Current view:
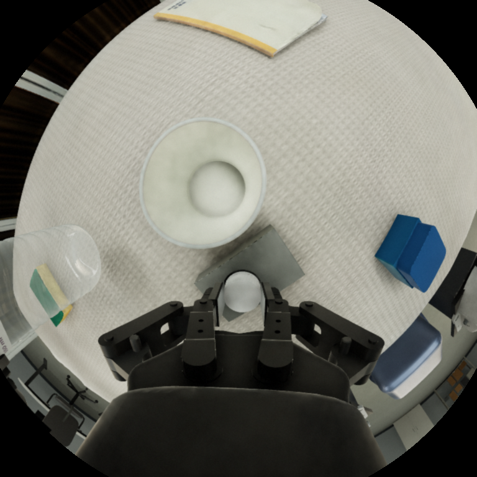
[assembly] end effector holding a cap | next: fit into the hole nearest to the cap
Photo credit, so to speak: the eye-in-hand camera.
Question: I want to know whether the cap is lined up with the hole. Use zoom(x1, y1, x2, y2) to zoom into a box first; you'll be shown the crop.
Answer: zoom(210, 220, 310, 320)
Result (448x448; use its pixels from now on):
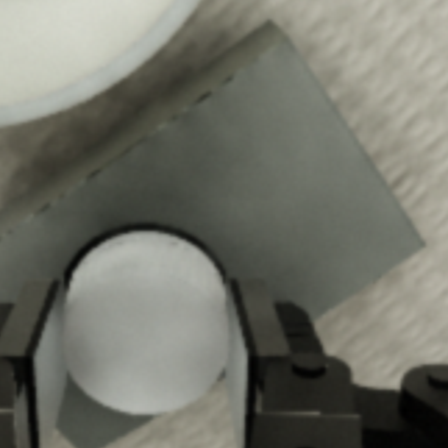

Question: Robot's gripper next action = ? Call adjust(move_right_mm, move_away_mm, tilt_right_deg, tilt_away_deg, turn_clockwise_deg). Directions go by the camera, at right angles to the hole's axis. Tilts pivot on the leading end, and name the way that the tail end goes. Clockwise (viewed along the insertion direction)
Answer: adjust(-0.3, 0.1, 1, 2, 0)

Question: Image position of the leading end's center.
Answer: x=146, y=304

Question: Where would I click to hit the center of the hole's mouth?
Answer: x=145, y=302

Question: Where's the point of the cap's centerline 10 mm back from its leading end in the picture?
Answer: x=145, y=327

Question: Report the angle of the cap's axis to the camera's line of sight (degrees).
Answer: 26°

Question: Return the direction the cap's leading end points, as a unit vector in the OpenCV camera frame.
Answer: [0.04, -0.19, 0.98]

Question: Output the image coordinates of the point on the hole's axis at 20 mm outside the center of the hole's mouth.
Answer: x=145, y=352

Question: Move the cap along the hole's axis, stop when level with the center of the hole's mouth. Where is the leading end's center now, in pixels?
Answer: x=146, y=301

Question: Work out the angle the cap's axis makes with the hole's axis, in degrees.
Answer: 2°
